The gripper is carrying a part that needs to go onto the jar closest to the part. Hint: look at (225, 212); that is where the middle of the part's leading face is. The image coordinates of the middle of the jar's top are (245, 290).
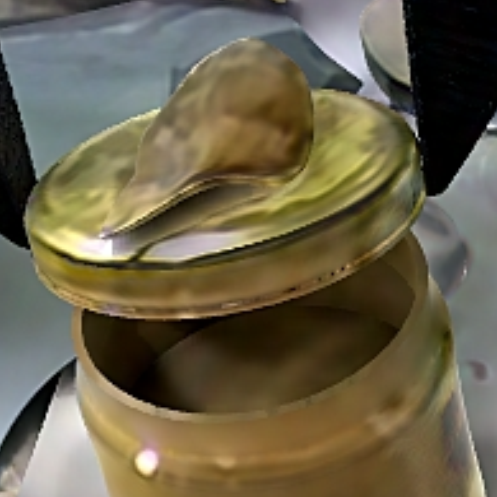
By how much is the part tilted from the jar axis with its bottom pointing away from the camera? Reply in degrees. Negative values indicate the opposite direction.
-8.8
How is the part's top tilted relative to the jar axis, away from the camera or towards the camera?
away
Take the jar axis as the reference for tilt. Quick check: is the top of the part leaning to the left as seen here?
No.
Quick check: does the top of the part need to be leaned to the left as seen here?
Yes.
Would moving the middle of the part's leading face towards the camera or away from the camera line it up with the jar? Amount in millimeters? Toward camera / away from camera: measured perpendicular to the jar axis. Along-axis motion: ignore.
0.3 mm towards
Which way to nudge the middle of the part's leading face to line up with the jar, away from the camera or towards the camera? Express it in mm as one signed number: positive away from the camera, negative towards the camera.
-0.3
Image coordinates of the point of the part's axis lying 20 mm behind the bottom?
(206, 127)
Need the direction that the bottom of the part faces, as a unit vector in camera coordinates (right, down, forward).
[0.23, 0.90, 0.37]
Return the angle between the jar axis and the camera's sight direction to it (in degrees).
51.9
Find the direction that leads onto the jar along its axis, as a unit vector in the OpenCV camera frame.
[0.25, 0.83, 0.50]
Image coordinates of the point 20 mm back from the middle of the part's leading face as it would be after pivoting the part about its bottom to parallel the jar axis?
(205, 135)
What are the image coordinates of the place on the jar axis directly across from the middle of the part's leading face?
(225, 213)
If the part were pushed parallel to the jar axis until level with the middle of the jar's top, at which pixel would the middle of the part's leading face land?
(245, 289)
